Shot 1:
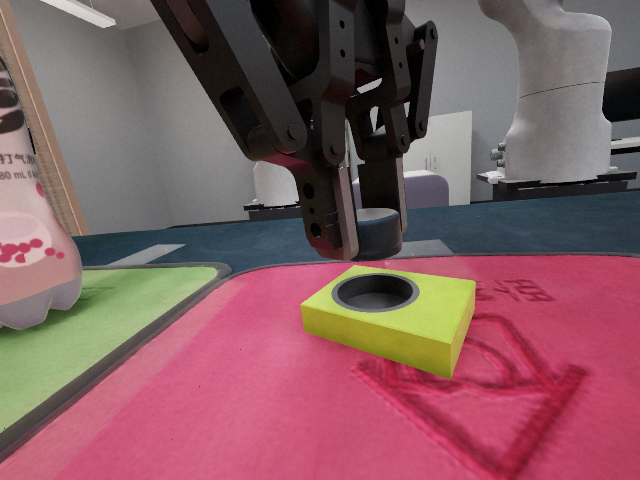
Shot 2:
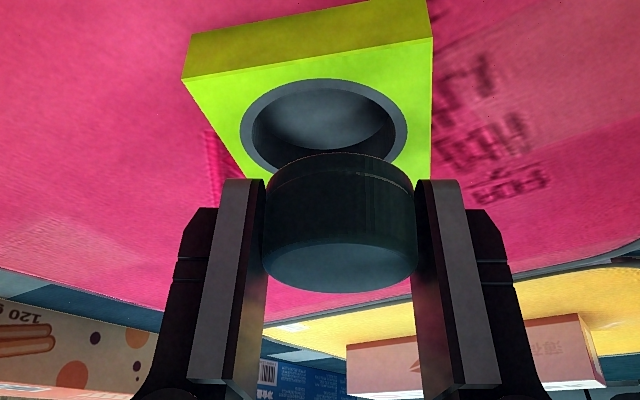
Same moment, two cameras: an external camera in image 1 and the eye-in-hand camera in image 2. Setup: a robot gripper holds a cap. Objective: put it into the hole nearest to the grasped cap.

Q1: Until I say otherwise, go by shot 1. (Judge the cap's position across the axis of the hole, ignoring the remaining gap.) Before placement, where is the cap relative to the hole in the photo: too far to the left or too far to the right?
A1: It's too far to the left.

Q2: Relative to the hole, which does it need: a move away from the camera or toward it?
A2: toward
